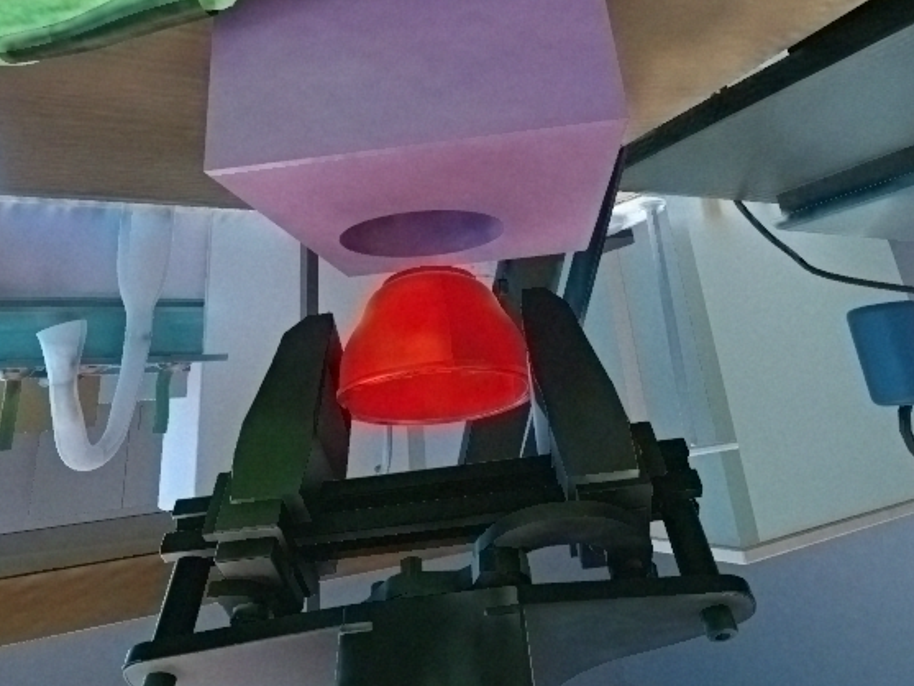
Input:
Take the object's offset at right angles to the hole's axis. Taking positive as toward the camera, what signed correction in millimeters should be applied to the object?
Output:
-3.4 mm
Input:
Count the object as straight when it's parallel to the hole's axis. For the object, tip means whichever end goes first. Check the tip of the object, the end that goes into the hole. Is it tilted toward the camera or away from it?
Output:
Away from it
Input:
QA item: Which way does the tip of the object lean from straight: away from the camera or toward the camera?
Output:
The tip leans 12.8° away from the camera.
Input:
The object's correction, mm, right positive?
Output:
-0.7 mm
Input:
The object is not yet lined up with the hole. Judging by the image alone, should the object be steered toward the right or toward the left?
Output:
Toward the left
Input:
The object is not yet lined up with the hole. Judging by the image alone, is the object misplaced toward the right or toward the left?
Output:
Toward the right
